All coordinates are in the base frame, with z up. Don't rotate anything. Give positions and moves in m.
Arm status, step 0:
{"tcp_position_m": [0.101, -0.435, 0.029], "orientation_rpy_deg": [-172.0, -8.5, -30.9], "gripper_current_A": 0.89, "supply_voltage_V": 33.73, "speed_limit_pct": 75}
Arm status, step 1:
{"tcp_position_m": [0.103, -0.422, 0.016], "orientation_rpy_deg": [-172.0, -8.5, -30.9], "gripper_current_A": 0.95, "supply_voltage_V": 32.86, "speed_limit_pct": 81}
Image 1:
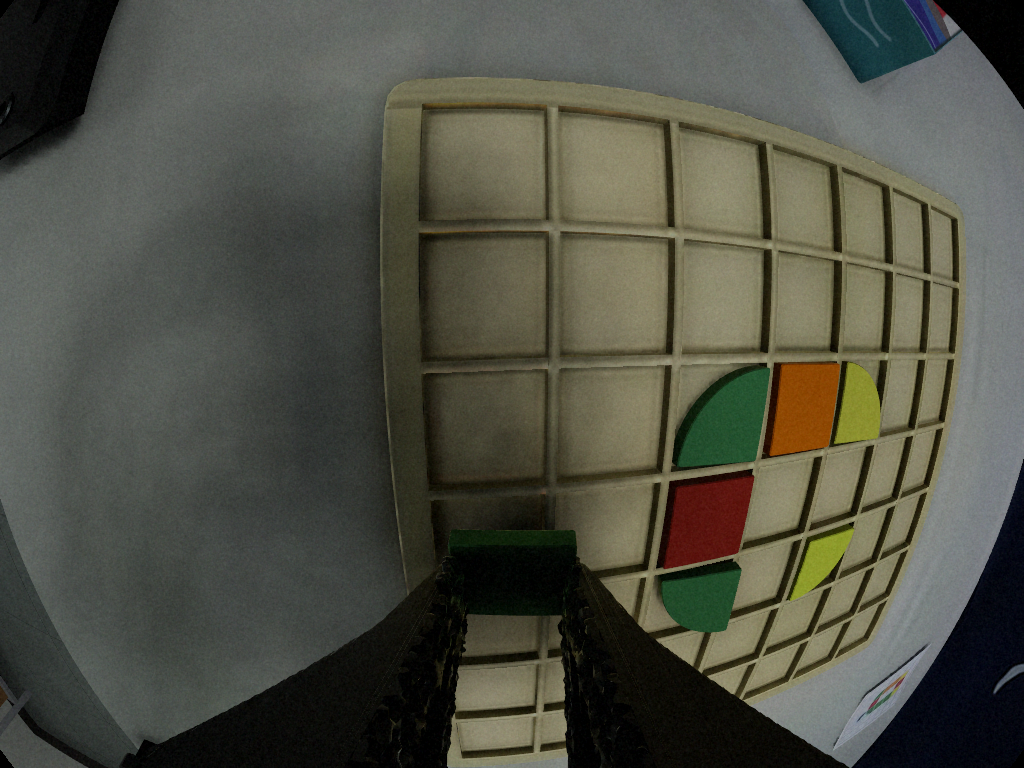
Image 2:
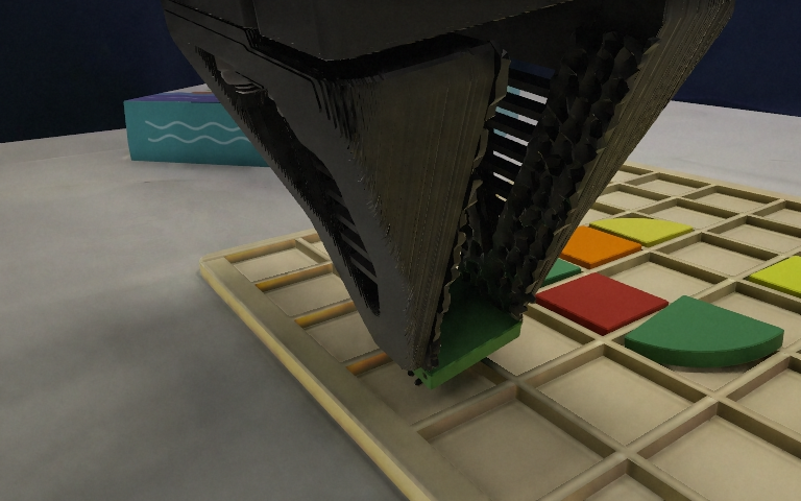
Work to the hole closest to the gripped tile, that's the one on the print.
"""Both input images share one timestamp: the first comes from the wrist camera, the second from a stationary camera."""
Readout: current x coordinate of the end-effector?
0.103 m

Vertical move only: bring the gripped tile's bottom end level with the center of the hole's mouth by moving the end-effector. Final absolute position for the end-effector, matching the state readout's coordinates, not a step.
[0.103, -0.422, 0.006]

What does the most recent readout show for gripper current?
0.95 A
